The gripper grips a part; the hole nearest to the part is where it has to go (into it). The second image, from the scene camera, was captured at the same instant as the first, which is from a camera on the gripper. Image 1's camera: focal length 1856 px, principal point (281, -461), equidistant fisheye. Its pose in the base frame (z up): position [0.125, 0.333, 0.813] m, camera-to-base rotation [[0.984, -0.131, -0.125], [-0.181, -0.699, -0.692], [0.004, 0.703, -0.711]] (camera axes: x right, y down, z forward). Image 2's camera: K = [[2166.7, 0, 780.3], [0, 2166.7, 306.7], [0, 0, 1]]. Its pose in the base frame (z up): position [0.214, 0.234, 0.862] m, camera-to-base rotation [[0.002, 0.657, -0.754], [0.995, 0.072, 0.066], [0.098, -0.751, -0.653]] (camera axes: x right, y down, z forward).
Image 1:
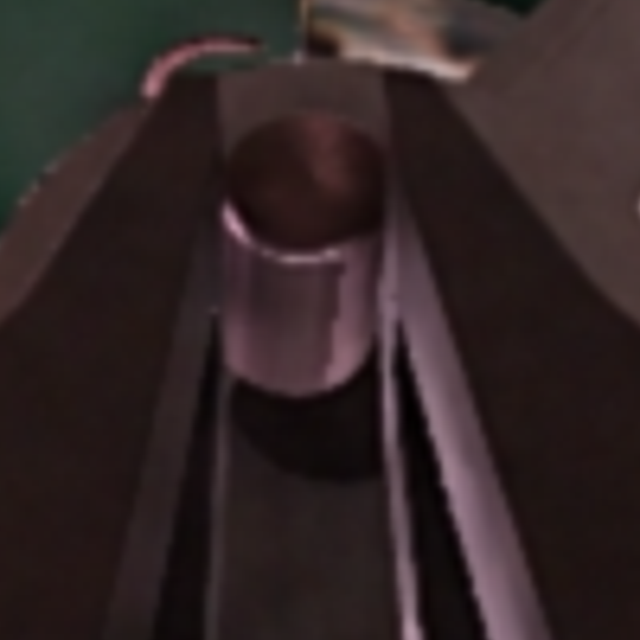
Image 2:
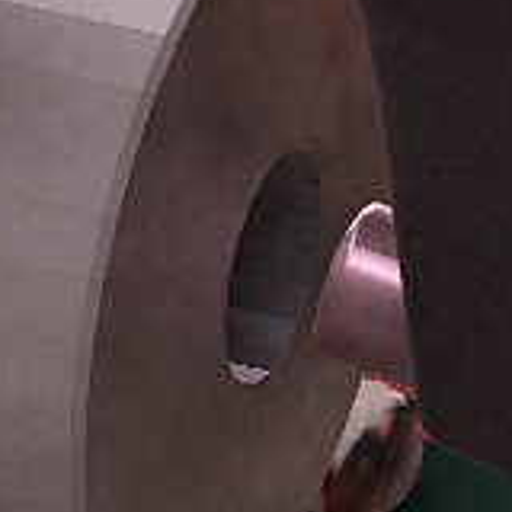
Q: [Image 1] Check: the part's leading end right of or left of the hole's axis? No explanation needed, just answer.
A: Left
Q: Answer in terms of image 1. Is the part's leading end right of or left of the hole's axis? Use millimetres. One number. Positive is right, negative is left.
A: -3.6
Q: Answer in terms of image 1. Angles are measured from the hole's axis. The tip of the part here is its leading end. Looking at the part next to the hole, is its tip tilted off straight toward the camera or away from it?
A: Its tip is tilted off toward the camera.
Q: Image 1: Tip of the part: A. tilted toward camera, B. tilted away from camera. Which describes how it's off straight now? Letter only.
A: A
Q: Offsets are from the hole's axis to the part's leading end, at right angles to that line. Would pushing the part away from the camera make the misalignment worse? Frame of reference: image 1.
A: Yes
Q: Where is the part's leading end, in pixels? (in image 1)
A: (293, 329)
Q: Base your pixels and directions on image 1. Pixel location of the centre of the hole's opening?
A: (337, 378)
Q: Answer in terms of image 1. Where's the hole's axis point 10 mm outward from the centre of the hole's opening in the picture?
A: (348, 328)
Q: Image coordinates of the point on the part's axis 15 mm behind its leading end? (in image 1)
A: (306, 209)
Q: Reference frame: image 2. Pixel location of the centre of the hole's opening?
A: (275, 266)
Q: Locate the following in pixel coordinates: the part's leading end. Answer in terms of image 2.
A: (343, 276)
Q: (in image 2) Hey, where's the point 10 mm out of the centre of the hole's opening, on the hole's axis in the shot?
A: (422, 300)
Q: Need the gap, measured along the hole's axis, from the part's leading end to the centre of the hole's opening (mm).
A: 3.3 mm
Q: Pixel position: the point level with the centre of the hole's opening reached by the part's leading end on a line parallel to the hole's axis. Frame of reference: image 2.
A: (296, 265)
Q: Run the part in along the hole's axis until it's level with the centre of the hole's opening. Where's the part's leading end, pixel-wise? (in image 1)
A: (291, 345)
